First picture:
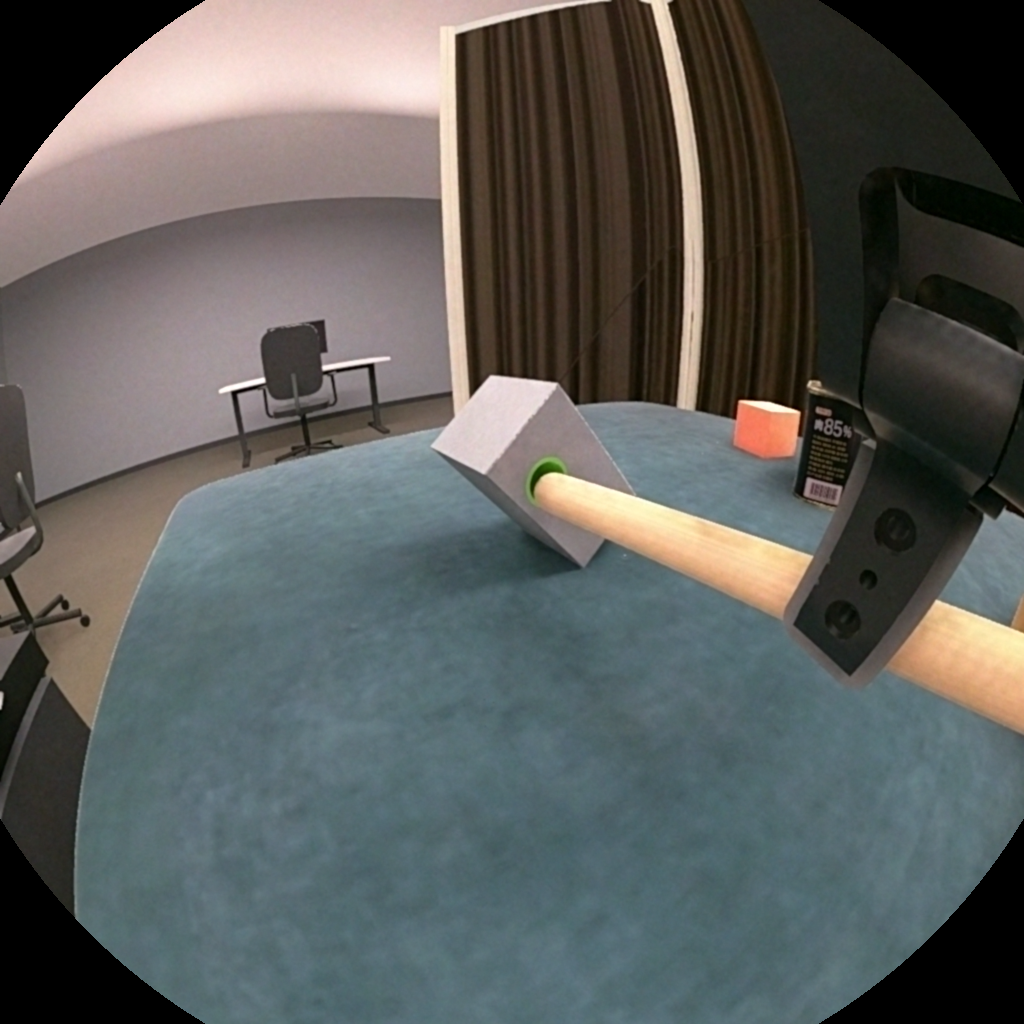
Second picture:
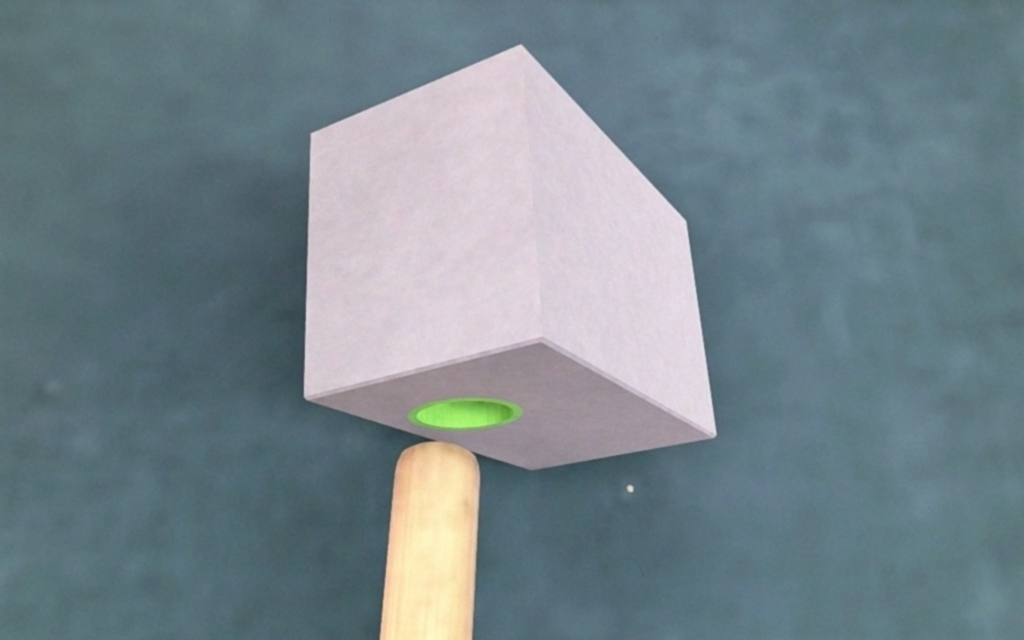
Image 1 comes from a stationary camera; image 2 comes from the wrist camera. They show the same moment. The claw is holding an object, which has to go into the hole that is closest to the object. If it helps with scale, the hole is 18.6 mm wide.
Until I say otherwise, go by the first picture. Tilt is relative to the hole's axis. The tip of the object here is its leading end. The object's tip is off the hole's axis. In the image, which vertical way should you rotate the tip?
Up
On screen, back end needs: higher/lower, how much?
Lower, 3°
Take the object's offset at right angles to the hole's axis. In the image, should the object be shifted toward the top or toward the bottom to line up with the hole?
Toward the top
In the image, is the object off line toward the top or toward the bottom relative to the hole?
Toward the bottom
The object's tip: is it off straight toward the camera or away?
Away, by 10°.
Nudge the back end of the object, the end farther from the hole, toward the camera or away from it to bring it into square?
Away from it
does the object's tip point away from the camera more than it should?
yes
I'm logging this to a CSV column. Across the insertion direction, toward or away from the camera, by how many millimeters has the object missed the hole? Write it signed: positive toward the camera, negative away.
4
